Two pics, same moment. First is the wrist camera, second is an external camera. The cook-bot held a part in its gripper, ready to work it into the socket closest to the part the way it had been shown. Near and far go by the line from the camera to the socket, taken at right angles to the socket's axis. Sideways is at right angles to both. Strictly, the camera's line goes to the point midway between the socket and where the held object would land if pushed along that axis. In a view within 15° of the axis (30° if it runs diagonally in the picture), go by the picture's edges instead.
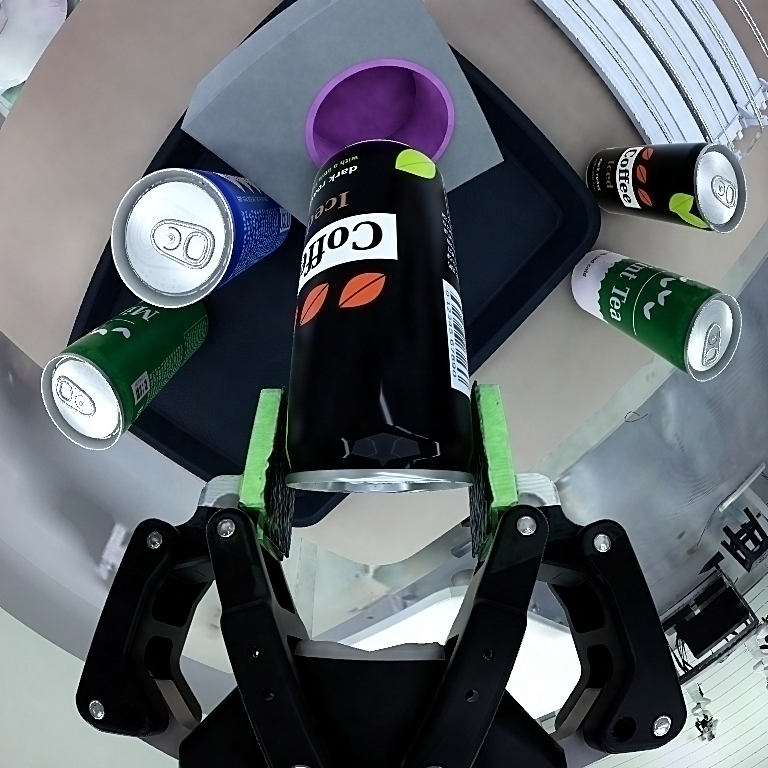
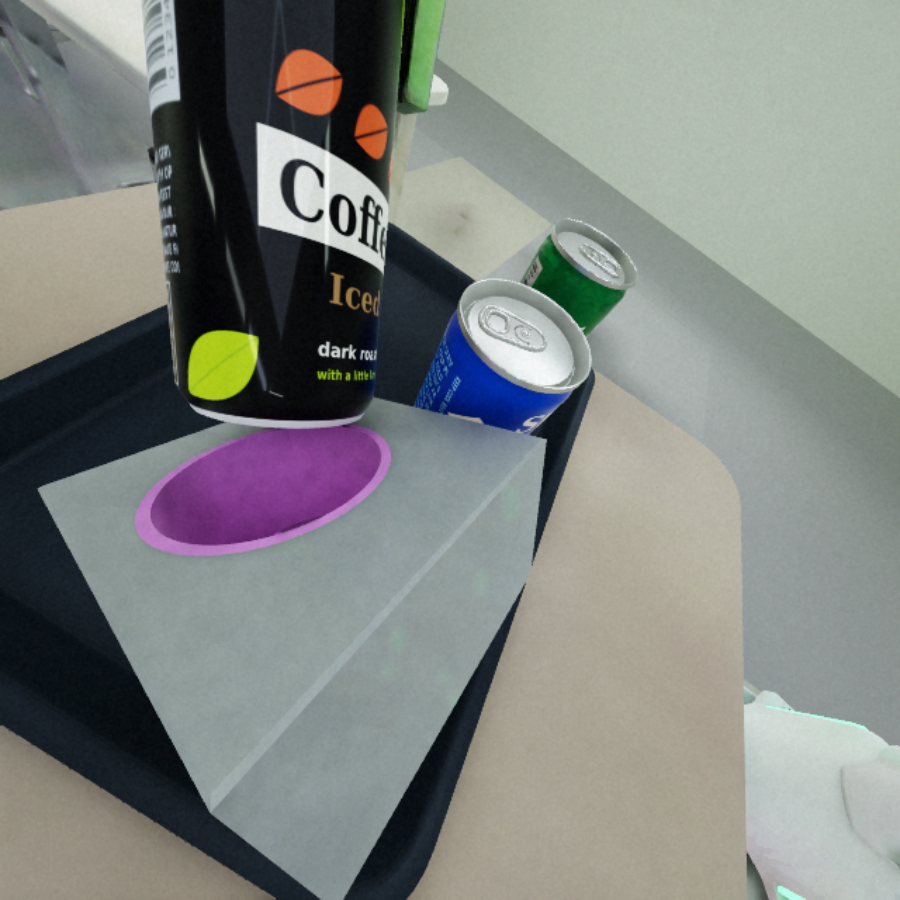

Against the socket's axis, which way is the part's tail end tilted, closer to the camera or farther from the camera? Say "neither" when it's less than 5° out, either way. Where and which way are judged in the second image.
Farther
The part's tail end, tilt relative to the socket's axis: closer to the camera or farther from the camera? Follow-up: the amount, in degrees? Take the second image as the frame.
Farther, 6°
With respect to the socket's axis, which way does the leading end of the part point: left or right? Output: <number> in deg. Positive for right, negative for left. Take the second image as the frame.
-16
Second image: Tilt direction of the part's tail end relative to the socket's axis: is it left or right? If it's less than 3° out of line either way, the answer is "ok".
Right
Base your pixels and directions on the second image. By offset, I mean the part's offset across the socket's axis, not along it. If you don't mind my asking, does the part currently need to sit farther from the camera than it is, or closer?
closer
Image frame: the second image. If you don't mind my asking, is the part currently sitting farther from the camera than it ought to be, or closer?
farther
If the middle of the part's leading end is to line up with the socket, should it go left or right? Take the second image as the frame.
Left
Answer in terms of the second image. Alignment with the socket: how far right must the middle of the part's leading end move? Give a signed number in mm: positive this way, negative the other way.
-7
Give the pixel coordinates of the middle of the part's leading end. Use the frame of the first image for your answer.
x=379, y=183
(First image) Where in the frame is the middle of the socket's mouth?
x=382, y=129
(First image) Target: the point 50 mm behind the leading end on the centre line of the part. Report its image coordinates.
x=379, y=281
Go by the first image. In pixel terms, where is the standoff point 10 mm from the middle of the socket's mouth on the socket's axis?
x=390, y=139
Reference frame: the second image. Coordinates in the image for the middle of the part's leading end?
x=286, y=410
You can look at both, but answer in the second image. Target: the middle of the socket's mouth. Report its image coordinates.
x=278, y=469
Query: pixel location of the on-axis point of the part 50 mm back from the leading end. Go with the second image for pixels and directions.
x=286, y=230
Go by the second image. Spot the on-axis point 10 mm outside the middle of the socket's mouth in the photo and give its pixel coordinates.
x=266, y=436
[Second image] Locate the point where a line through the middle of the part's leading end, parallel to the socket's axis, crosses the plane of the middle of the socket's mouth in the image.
x=293, y=434
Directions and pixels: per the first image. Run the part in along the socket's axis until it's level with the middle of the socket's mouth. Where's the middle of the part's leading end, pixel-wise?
x=373, y=173
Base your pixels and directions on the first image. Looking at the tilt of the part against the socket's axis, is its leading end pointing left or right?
Right
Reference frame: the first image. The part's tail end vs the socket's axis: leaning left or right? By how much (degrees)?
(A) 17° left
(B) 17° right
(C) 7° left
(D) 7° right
A
